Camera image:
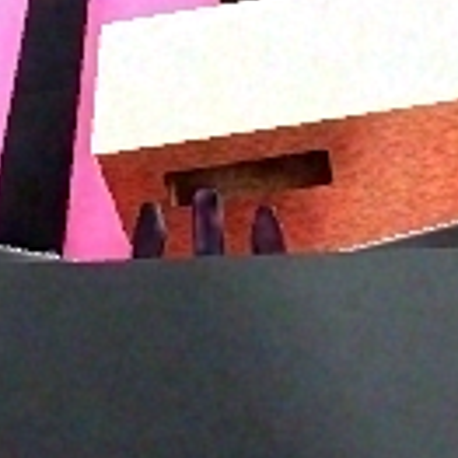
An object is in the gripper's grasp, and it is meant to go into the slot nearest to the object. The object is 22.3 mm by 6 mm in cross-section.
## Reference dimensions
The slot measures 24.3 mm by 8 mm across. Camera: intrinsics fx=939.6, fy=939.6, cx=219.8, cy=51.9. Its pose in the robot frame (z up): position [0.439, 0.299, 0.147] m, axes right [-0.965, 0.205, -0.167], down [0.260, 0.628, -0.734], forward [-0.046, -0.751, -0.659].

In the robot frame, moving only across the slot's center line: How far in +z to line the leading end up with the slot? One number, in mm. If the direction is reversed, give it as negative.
-1.0

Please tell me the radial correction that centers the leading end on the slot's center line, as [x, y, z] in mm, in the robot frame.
[-6.0, 1.0, -1.0]

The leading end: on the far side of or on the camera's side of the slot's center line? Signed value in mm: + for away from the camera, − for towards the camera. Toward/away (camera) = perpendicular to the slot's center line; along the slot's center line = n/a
-0.3

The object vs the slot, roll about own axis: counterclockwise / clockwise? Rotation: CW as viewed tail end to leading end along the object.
clockwise

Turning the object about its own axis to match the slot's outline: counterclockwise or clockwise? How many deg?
counterclockwise, 15.1°

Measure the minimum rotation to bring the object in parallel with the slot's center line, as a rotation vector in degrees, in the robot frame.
[1, 0, 0]

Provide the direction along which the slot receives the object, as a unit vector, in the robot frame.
[-0.17, -0.99, 0.00]

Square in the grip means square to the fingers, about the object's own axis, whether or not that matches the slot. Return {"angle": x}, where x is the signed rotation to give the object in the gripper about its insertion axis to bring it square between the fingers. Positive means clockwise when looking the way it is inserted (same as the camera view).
{"angle": -5.6}

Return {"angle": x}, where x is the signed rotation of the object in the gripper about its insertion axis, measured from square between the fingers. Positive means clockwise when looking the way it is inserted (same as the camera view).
{"angle": 5.6}

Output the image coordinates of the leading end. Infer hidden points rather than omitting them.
[207, 195]

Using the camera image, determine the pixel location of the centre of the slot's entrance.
[248, 178]

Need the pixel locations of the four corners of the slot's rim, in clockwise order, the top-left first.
[161, 173], [327, 148], [333, 184], [173, 207]

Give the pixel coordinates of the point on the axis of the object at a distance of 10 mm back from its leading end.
[208, 253]

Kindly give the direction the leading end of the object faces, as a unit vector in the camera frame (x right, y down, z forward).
[-0.04, -0.68, 0.74]

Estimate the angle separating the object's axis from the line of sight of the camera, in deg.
51.2°

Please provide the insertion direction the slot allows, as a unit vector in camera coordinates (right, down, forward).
[-0.04, -0.66, 0.75]

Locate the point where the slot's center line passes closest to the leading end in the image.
[249, 194]

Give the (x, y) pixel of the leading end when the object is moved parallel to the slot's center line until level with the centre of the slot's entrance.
[206, 180]

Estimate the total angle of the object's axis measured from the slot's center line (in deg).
1.0°
